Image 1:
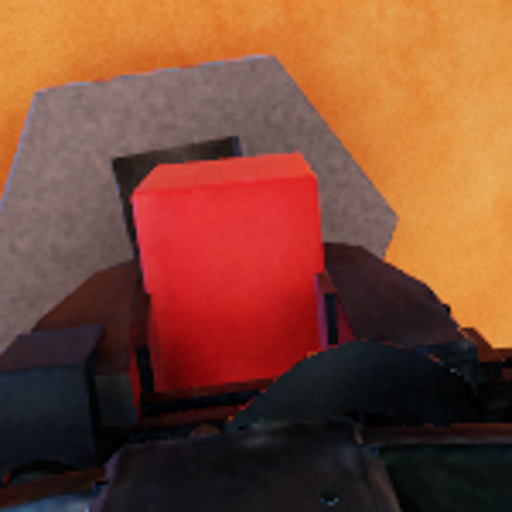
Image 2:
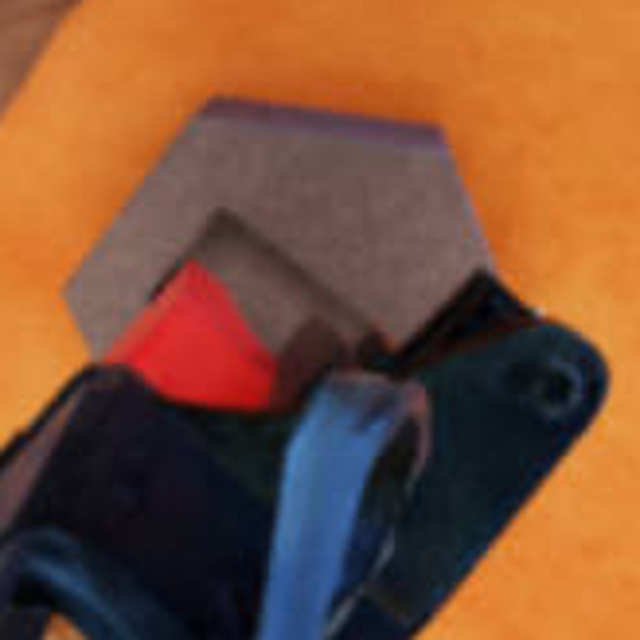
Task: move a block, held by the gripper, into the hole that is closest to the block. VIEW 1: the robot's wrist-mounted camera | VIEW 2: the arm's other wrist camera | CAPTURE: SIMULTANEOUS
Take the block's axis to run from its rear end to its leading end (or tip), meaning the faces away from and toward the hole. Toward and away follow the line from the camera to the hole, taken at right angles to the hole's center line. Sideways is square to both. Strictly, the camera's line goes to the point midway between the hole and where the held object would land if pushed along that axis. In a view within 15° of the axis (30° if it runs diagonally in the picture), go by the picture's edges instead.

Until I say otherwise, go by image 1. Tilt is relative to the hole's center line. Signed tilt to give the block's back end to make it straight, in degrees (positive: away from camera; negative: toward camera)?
+5°
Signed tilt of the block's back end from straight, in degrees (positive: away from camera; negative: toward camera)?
-5°
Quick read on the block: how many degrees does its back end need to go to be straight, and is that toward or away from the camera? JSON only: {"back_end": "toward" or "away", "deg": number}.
{"back_end": "away", "deg": 5}
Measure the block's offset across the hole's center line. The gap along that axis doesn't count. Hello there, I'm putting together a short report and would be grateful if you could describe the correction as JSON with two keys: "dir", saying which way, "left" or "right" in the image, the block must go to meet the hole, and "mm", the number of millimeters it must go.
{"dir": "left", "mm": 5.5}
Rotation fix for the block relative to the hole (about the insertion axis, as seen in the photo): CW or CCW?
CCW
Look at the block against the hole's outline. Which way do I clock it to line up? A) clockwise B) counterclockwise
B
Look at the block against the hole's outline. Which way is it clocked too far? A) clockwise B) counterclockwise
A
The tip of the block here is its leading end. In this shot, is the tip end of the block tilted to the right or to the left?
It's tilted to the right.
